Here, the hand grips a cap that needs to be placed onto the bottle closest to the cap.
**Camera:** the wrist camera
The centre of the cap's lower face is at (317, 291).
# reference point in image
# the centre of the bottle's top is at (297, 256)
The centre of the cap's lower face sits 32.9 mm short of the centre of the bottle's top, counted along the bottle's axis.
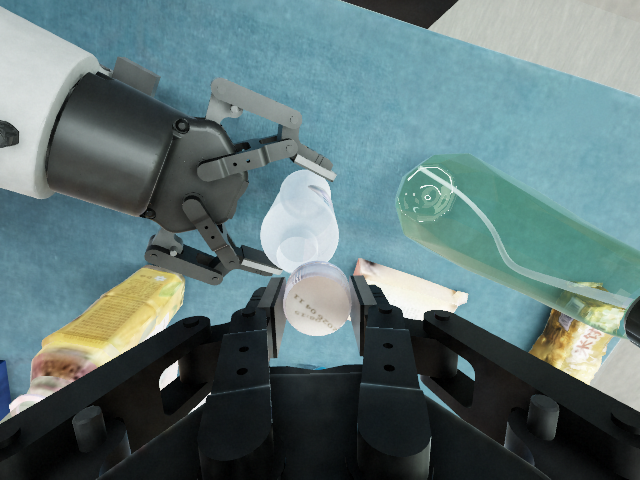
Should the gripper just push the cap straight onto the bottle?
No. Tilt the cap's back end 7° away from the camera, pivoting on its leading end. Shift the cap 12.2 mm left and 5.6 mm toward the camera. Then slide it straight on.
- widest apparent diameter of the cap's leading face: 64 px
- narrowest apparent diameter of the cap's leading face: 60 px
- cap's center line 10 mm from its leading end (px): (317, 299)
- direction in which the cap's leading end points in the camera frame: [-0.01, -0.21, 0.98]
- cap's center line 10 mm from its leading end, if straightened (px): (318, 301)
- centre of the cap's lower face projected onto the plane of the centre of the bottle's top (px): (316, 265)
